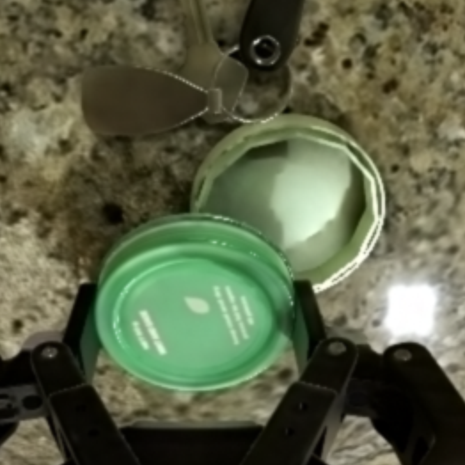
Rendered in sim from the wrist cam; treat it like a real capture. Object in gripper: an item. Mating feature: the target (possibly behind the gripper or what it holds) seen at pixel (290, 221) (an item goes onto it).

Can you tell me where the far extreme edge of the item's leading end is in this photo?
(206, 368)
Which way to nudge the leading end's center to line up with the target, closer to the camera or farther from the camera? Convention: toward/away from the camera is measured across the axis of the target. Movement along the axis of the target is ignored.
Closer
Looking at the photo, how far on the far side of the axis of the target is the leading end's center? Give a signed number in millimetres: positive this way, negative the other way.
27.2
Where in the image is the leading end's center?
(195, 299)
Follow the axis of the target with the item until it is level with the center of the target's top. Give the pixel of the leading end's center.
(195, 296)
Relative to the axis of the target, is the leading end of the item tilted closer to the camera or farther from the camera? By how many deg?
Closer, 1°
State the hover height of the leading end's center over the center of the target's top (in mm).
1.4 mm
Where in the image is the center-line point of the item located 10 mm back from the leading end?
(195, 316)
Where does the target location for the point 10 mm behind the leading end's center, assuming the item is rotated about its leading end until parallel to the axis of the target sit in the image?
(194, 316)
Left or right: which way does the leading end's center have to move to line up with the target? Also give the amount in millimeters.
Right, 35.5 mm
